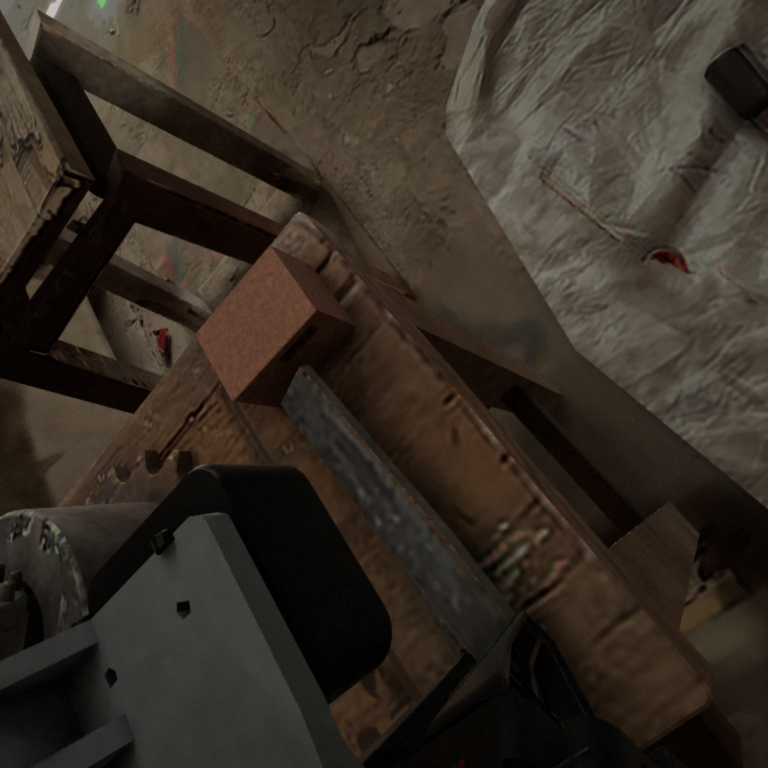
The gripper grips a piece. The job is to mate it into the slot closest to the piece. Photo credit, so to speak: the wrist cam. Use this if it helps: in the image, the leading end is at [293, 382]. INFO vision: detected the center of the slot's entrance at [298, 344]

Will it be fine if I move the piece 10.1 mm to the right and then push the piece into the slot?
No. Swing the piece's rear end 5° to the left, pivoting on its leading end. Twist it 14° clockwise, as seen from its rear end. Then make that move, and guide it straight in.

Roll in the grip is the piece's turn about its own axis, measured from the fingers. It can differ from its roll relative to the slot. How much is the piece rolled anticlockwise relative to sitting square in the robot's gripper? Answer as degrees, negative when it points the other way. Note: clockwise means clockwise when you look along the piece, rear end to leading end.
14

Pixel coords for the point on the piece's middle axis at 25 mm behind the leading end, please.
[329, 427]

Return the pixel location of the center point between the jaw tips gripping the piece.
[502, 652]

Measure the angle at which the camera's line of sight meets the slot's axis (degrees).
57

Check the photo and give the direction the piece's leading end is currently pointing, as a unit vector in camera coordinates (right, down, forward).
[-0.61, -0.69, 0.38]

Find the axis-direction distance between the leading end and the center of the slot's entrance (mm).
14.5

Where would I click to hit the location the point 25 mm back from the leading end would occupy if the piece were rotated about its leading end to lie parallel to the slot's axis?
[324, 430]

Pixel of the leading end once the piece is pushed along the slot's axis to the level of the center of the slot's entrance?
[277, 357]
